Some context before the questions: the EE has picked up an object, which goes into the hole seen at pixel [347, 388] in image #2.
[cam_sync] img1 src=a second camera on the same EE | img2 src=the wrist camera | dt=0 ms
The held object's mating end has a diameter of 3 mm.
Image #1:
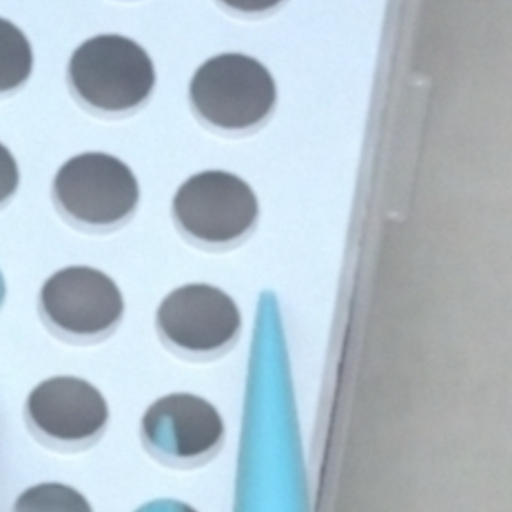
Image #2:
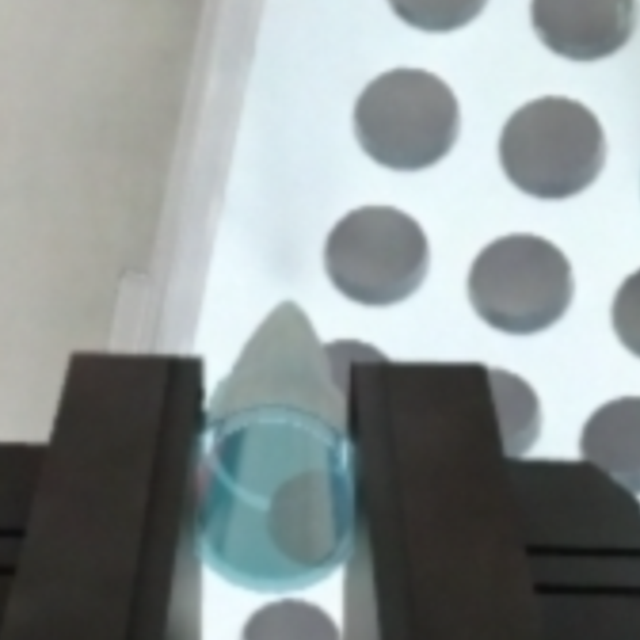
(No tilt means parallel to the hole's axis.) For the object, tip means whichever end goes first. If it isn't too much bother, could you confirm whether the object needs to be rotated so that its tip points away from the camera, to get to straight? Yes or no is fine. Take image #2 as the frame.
No

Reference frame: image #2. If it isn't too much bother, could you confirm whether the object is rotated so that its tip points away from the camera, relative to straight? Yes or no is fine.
Yes

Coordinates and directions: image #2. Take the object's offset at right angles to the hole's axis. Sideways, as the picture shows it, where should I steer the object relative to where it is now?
Further right

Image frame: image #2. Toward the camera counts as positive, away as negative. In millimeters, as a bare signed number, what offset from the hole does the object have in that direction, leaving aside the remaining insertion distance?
7

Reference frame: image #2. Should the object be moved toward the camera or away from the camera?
away from the camera

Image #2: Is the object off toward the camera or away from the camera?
toward the camera
